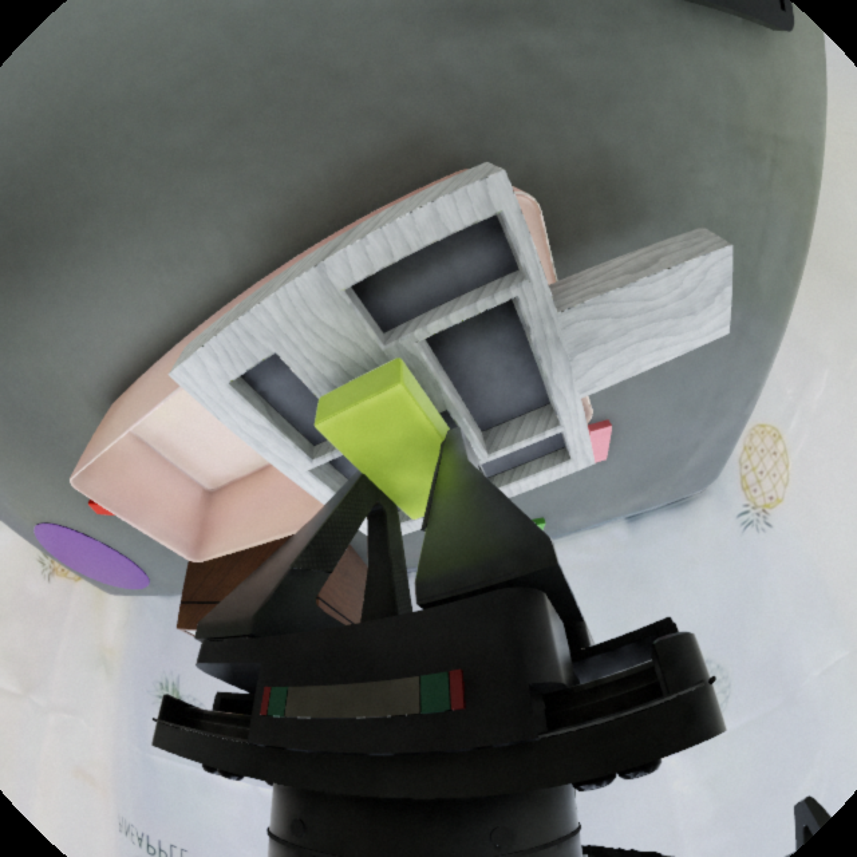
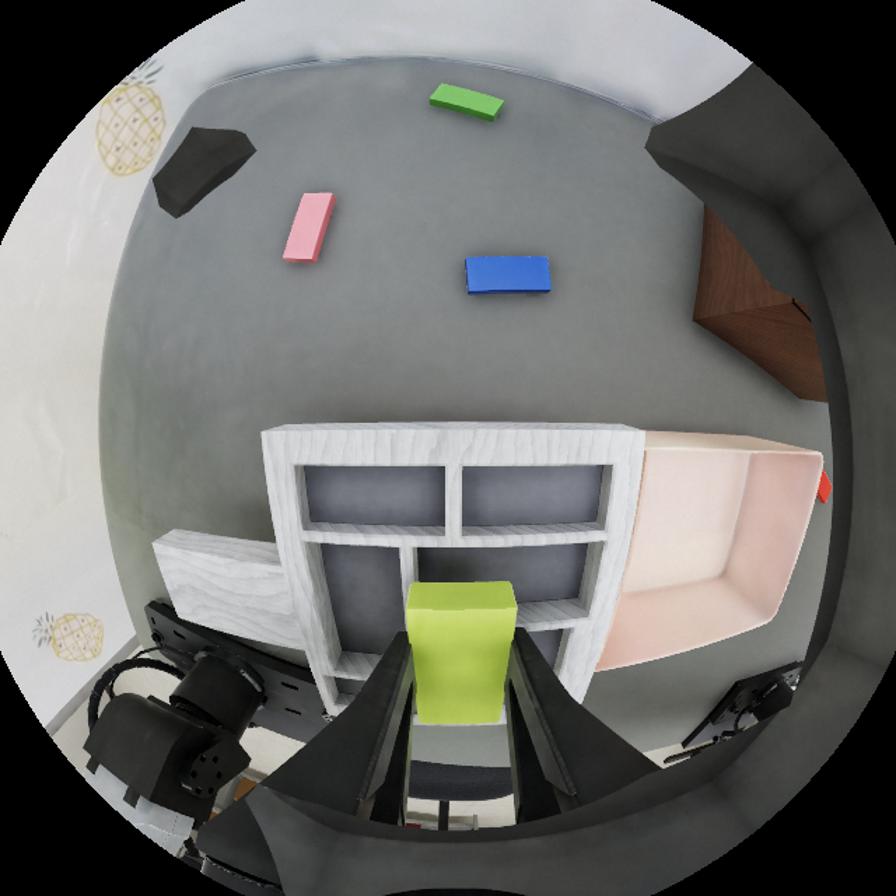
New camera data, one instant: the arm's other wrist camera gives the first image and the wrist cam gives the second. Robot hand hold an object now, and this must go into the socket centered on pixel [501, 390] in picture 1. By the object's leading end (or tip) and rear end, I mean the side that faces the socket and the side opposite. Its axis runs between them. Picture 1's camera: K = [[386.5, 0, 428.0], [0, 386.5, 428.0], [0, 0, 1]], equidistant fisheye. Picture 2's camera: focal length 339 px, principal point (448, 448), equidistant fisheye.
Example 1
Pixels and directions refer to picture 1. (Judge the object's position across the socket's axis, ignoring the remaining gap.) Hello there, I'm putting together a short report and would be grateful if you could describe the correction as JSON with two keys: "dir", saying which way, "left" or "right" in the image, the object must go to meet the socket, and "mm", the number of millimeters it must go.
{"dir": "right", "mm": 34.3}
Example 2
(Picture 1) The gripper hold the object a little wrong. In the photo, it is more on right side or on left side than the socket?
Left side
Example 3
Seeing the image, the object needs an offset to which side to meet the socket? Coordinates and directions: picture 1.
The right
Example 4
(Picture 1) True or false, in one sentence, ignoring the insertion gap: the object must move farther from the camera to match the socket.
False, it must not move farther from the camera.
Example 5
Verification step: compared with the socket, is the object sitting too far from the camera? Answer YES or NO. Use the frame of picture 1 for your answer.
YES
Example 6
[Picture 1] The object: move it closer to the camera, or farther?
Closer
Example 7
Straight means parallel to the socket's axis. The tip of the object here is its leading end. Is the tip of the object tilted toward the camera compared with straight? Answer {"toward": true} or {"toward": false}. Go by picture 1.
{"toward": false}
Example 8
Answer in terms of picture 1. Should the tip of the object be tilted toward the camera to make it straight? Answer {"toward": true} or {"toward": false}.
{"toward": true}
